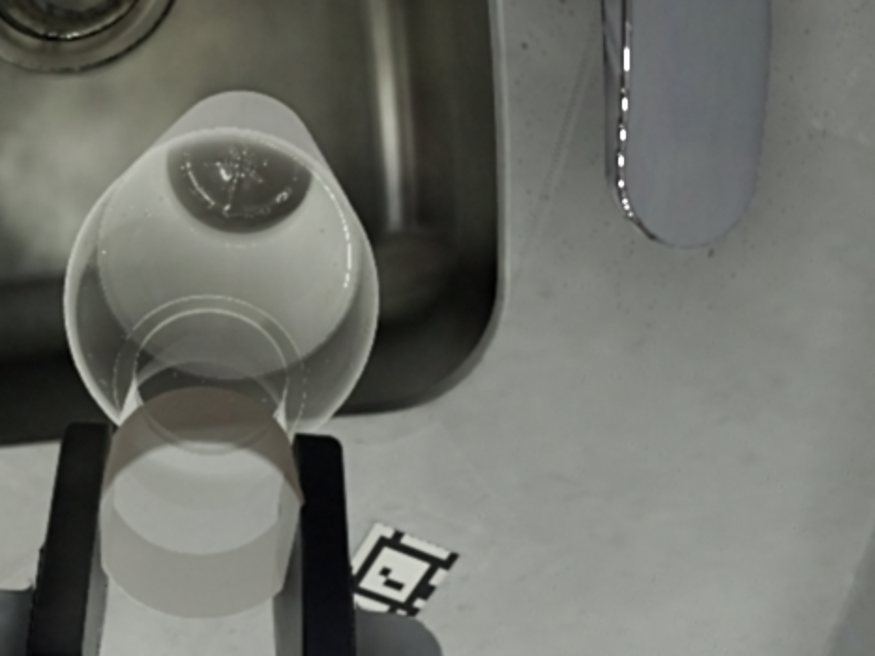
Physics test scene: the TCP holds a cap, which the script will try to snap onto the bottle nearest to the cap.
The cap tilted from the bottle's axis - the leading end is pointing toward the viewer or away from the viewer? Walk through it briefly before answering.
If it were straight, the cap would be seen about 31° from end-on
It's seen about 29° from end-on
Its tail end leans 31 - 29 = 2° toward the viewer, so its leading end points away from the viewer
So: away

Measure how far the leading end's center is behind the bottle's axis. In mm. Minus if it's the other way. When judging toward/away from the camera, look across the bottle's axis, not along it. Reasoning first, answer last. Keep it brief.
Leading end at (200, 475), bottle at (208, 390)
Gap along the axis ≈ 18.4 mm
Pushed straight on, it lands at (207, 421)
Its miss has a component of 30.0 px away from the viewer
Scale that way ≈ 5.17 px/mm
Offset = 30.0 / 5.17 = 5.8 mm
So: 5.8

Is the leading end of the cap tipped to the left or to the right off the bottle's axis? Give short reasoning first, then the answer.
Leading end at (200, 475)
10 mm back along its center line: (200, 508)
If it were straight, that would be at (195, 511)
The difference has a component of 4.7 px to the right
At about 6.96 px/mm, that's 4.7 / 6.96 = 0.7 mm
Its tail end leans asin(0.7 / 10) = 4° that way, so its leading end points to the left
So: left

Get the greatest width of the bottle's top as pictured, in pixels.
193

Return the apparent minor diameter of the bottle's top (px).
173

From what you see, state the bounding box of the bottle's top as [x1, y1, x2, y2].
[112, 299, 305, 474]

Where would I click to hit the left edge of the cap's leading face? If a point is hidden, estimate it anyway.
(105, 465)
